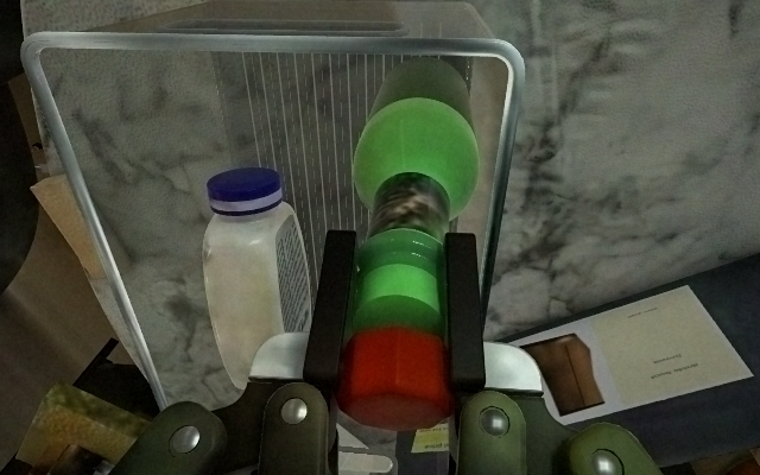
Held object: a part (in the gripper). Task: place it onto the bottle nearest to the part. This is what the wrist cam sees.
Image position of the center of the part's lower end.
(396, 353)
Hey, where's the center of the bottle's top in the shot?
(398, 332)
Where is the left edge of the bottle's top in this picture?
(350, 326)
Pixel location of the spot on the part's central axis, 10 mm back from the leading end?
(395, 397)
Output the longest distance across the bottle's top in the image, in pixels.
95
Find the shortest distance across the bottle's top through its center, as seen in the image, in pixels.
71
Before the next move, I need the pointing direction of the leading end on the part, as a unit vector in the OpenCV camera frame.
[0.06, -0.76, 0.65]
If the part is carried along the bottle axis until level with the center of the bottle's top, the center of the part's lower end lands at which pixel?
(398, 340)
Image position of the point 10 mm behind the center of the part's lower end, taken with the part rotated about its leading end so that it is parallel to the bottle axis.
(392, 389)
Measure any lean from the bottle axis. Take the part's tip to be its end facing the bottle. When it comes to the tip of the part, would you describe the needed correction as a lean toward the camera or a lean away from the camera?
Away
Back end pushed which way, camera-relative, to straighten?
Toward the camera.
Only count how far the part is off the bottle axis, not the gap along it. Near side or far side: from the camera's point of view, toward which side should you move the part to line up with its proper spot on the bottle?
Near side
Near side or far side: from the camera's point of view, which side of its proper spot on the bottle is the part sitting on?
Far side
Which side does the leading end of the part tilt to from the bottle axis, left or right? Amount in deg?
4° left
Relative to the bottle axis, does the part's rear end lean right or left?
right
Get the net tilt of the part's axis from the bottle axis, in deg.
17
